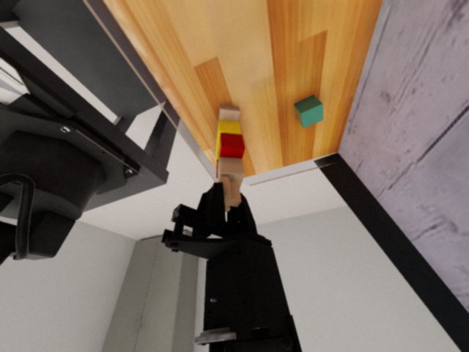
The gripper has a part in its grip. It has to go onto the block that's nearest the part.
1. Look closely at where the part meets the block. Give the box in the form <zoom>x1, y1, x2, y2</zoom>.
<zoom>180, 140, 280, 240</zoom>
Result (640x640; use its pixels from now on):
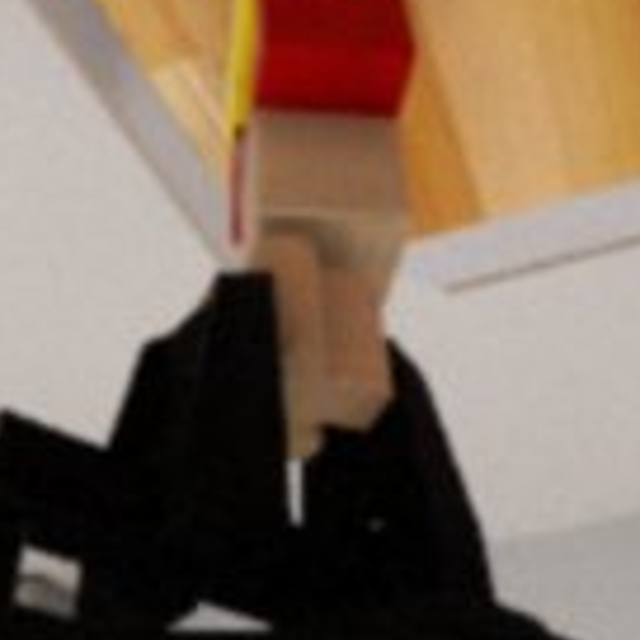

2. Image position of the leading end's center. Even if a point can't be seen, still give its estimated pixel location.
(285, 295)

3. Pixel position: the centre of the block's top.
(326, 267)

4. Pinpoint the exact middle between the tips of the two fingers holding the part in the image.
(286, 343)

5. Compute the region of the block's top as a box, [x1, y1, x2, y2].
[242, 214, 416, 312]

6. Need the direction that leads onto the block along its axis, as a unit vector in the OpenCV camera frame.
[-0.09, -0.77, 0.64]

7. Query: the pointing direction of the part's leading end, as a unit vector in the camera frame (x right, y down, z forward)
[-0.07, -0.69, 0.72]

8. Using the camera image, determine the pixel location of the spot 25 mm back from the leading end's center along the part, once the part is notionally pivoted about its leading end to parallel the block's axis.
(292, 416)

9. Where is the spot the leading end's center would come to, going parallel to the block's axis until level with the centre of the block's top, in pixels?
(283, 262)

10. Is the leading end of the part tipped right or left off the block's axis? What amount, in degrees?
right, 1°

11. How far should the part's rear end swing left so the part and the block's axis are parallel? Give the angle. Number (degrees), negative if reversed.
-1

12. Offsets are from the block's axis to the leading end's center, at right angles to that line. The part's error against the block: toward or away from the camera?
Toward

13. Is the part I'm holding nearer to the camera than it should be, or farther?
It's nearer than it should be.

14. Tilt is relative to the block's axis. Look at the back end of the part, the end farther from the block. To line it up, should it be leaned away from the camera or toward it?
Away

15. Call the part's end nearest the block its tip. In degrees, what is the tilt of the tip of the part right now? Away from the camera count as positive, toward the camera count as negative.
+6°
